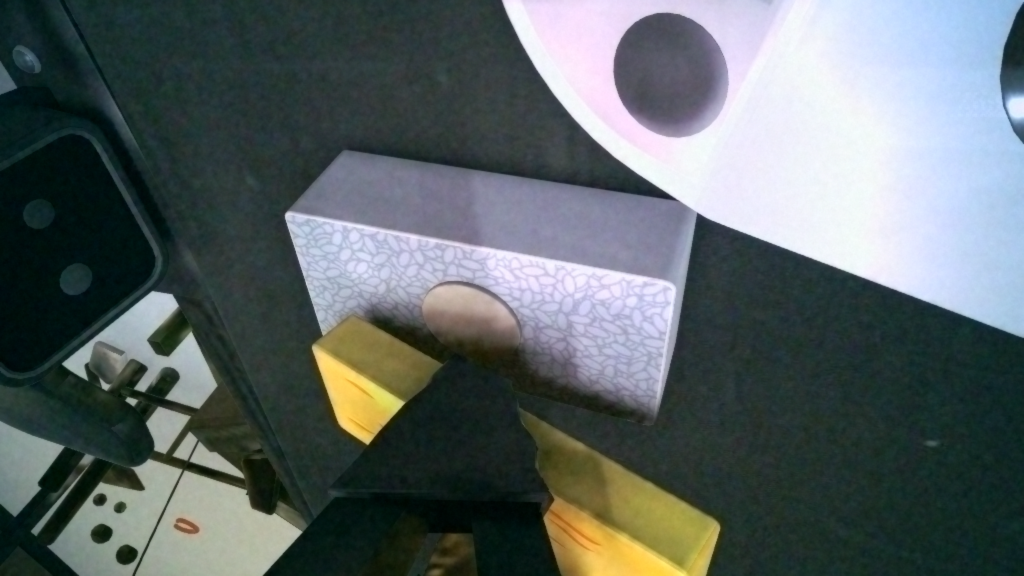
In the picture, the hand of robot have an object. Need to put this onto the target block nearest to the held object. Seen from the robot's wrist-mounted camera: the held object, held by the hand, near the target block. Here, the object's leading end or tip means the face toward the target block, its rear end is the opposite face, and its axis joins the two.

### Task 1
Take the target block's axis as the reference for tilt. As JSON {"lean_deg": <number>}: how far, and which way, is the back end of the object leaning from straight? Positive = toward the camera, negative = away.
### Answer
{"lean_deg": -6}
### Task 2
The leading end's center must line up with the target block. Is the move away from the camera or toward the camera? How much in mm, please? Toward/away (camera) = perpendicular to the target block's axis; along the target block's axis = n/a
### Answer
9.8 mm toward
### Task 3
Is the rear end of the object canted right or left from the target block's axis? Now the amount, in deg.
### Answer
16 deg left
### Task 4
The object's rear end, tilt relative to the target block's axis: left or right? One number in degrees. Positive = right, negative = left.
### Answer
-16
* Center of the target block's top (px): x=470, y=325
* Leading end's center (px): x=514, y=442
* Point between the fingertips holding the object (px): x=478, y=430
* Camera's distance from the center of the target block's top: 13.0 cm
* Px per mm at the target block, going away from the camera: 3.5
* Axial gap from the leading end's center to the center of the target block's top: 11.9 mm
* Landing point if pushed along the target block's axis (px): x=535, y=391
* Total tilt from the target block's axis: 17 deg
